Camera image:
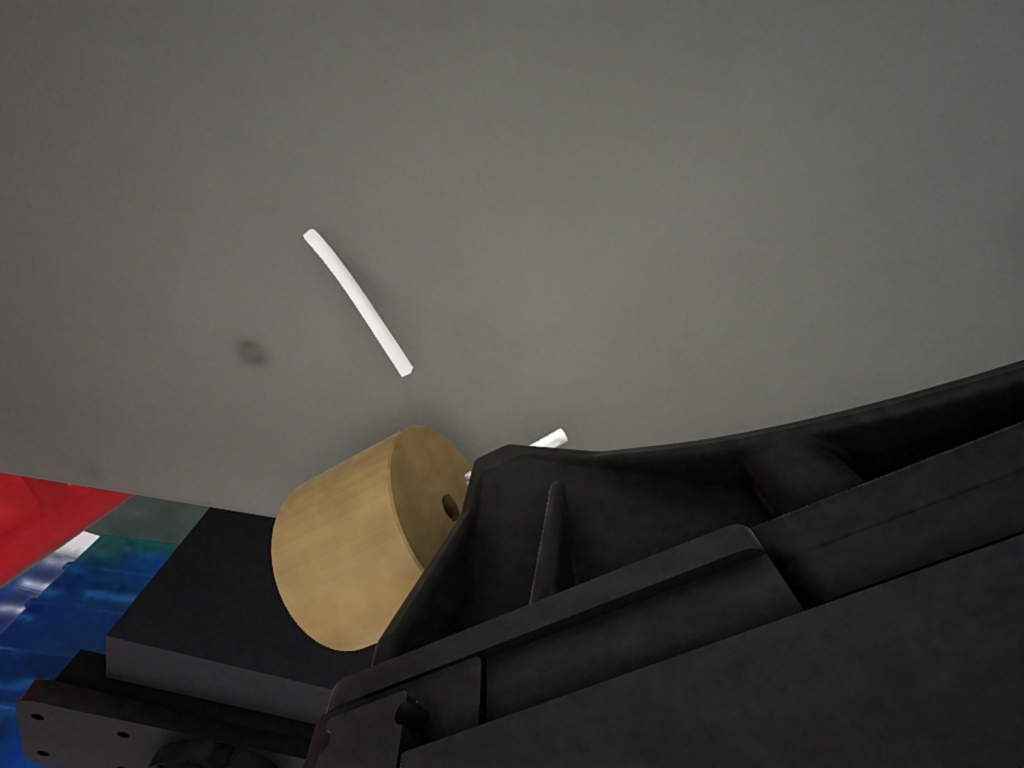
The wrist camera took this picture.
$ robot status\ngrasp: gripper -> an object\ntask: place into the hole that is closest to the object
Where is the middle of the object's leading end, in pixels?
[467, 479]
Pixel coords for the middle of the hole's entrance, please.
[450, 507]
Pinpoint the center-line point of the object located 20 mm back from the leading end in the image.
[527, 451]
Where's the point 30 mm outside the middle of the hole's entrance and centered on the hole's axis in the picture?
[540, 465]
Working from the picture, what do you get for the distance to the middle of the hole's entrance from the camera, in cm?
14.4 cm
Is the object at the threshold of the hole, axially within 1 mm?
No
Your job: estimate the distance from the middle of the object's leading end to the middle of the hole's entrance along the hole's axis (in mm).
7.5
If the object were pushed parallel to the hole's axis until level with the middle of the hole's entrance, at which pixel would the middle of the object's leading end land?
[446, 490]
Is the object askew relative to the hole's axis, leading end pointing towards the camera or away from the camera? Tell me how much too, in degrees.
3° towards
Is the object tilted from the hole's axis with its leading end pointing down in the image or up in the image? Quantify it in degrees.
1° up
